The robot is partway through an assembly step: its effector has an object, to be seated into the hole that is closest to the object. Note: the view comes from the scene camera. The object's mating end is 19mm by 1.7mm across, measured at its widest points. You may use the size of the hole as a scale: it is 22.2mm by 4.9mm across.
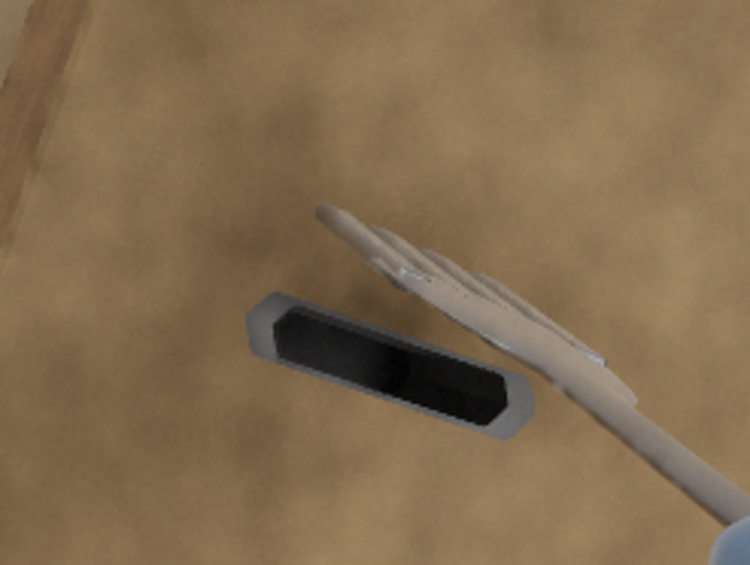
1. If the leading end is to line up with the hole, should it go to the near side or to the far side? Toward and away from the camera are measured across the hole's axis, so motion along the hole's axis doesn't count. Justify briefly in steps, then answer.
Leading end at (405, 248), hole at (390, 366)
Gap along the axis ≈ 2.9 mm
Pushed straight in, it lands at (391, 247)
Its miss has a component of 25.5 px to the near side
Scale that way ≈ 11.35 px/mm
Offset = 25.5 / 11.35 = 2.2 mm
Final answer: far side
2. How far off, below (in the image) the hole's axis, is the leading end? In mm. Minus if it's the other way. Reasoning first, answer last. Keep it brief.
Leading end at (405, 248), hole at (390, 366)
Gap along the axis ≈ 2.9 mm
Pushed straight in, it lands at (391, 247)
Its miss has a component of 117.1 px toward the top of the picture
Scale that way ≈ 11.43 px/mm
Offset = 117.1 / 11.43 = 10.2 mm
Final answer: -10.2
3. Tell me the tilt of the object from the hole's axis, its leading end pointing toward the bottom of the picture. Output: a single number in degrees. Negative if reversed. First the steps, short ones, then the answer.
Leading end at (405, 248)
30 mm back along its center line: (564, 376)
If it were straight, that would be at (602, 266)
The difference has a component of 114.6 px toward the bottom of the picture
At about 15.4 px/mm, that's 114.6 / 15.4 = 7.4 mm
Its tail end leans asin(7.4 / 30) = 14° that way, so its leading end points toward the top of the picture
Final answer: -14
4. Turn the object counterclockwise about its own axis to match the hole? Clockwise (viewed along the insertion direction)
yes
